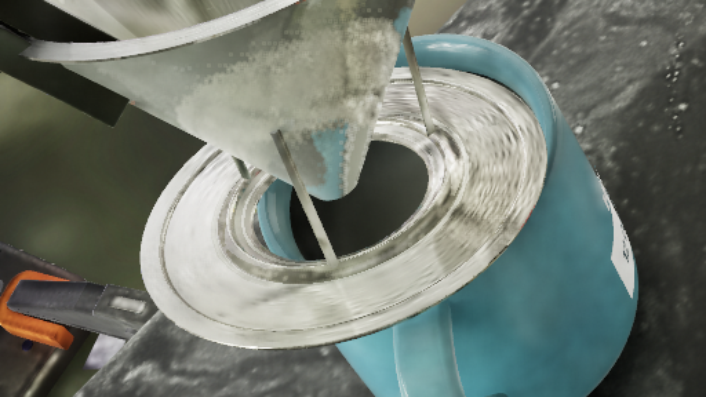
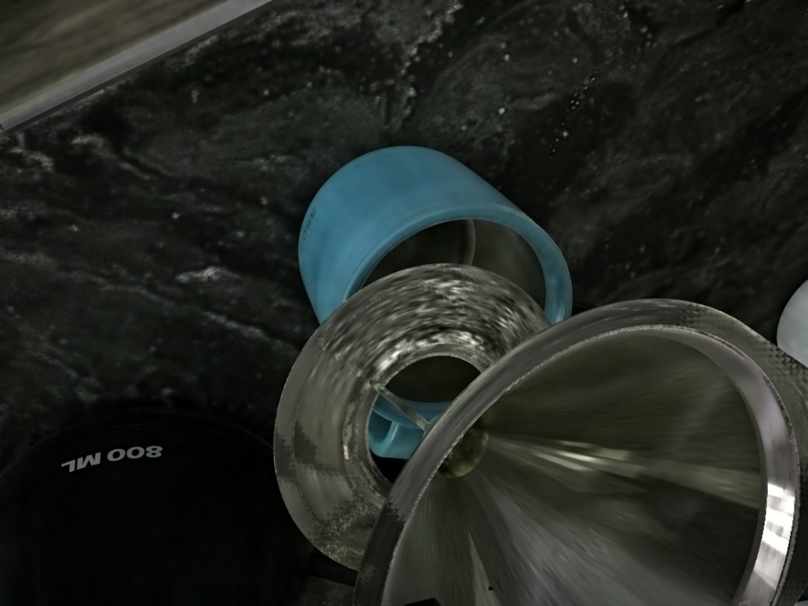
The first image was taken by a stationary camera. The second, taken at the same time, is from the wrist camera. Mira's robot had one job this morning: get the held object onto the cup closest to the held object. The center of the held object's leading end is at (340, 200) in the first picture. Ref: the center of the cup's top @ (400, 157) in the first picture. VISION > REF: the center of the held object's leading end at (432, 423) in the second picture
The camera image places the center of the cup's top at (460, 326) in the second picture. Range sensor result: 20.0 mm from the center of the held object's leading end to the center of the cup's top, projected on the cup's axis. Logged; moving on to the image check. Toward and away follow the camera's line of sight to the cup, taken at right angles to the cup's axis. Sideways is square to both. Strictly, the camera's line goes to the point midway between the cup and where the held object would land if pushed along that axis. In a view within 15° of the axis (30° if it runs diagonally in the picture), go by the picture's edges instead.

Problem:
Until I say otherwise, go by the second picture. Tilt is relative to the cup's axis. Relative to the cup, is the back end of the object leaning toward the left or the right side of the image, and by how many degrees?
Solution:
Toward the right side, 14 degrees
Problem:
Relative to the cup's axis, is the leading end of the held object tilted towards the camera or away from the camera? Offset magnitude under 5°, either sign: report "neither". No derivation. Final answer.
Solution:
Away
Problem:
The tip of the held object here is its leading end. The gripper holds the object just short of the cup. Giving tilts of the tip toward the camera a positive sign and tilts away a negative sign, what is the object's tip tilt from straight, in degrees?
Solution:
-7°
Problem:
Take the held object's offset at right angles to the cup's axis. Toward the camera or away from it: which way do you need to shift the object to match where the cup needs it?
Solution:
Toward
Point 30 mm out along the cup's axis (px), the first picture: (355, 85)
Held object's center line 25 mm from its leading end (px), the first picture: (307, 116)
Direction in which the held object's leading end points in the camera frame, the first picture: [0.29, 0.75, 0.59]
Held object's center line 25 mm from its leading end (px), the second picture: (473, 455)
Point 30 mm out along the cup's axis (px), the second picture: (496, 373)
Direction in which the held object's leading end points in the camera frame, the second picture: [-0.41, -0.18, 0.90]
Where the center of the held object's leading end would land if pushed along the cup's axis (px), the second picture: (414, 388)
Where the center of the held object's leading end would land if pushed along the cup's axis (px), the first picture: (372, 245)
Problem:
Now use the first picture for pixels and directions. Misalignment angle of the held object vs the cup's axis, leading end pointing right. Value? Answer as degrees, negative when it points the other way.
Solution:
-10
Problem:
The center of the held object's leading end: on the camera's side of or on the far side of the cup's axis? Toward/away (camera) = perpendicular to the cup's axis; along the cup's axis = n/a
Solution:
Camera's side
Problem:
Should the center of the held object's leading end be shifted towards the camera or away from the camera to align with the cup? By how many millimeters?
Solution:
19 mm away
